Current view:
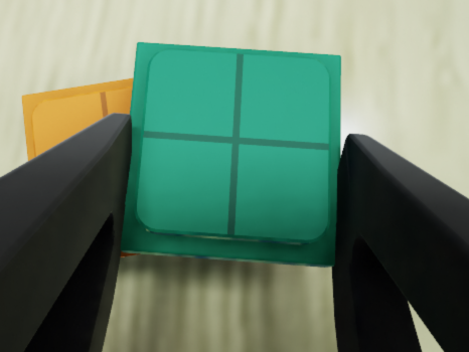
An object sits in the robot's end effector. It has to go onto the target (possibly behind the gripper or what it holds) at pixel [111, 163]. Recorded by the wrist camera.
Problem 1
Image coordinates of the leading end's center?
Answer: [229, 160]
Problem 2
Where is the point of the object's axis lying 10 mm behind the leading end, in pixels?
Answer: [233, 147]
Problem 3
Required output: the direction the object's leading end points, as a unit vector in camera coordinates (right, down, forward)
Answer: [0.00, 0.26, 0.96]
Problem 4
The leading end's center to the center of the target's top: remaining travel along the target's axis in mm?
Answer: Hard to tell from nearly end-on: roughly 0 to 9 mm. A look from the side would help.
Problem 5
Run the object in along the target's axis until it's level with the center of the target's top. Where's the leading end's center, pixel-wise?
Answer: [228, 163]
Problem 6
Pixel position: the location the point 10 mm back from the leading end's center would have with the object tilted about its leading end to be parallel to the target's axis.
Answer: [231, 152]
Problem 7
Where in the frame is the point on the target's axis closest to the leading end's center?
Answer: [106, 160]
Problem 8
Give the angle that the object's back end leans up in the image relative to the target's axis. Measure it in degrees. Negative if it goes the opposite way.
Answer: 4.3
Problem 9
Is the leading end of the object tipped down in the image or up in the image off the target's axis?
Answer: down
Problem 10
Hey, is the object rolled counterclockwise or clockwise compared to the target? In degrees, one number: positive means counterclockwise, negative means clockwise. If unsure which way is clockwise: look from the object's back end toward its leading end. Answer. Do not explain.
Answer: -12.7
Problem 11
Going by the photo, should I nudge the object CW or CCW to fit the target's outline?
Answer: Nudge it 12.7° CCW.
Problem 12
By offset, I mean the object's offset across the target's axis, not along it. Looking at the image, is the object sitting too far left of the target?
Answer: No
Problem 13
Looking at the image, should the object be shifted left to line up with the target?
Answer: Yes
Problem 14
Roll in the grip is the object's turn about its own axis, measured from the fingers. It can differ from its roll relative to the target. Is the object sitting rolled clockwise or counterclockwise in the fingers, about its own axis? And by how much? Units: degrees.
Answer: counterclockwise, 1.2 deg
